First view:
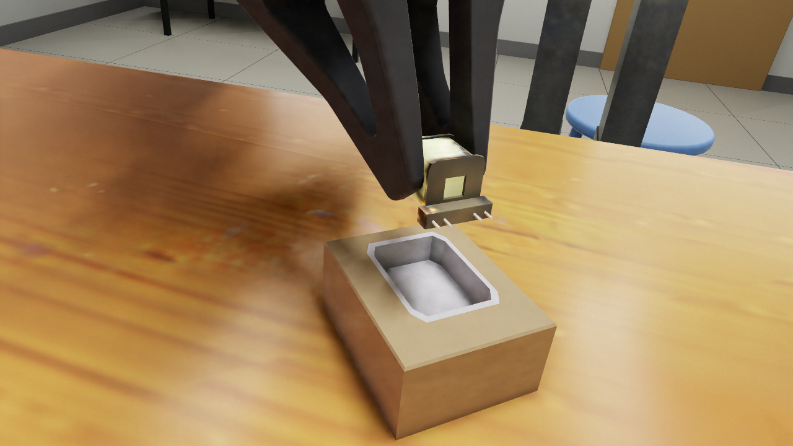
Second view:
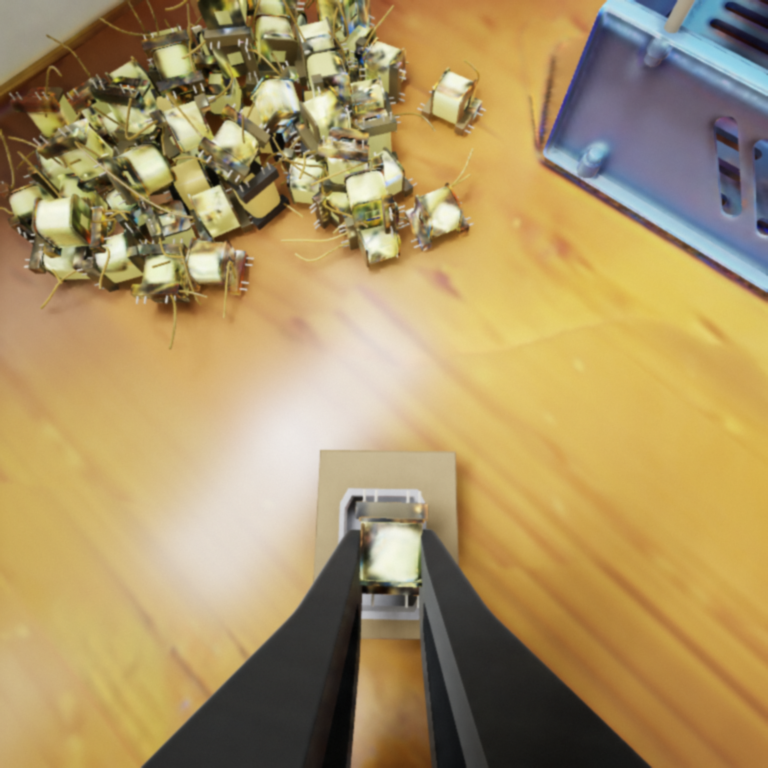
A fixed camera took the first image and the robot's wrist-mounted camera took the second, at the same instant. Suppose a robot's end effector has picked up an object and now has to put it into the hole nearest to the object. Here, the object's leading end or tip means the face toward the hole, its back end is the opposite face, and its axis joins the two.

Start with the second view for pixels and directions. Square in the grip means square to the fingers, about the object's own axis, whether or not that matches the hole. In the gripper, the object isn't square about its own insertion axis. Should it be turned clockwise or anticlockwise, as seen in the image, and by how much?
anticlockwise, 2°

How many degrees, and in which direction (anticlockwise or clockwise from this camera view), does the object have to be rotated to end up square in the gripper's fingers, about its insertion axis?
2°, anticlockwise

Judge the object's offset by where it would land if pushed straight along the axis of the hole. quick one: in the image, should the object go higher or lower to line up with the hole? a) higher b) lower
b

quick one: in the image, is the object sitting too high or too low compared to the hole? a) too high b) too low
a

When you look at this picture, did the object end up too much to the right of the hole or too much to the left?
right

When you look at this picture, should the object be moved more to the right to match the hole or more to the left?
left

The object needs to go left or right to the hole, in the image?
Left
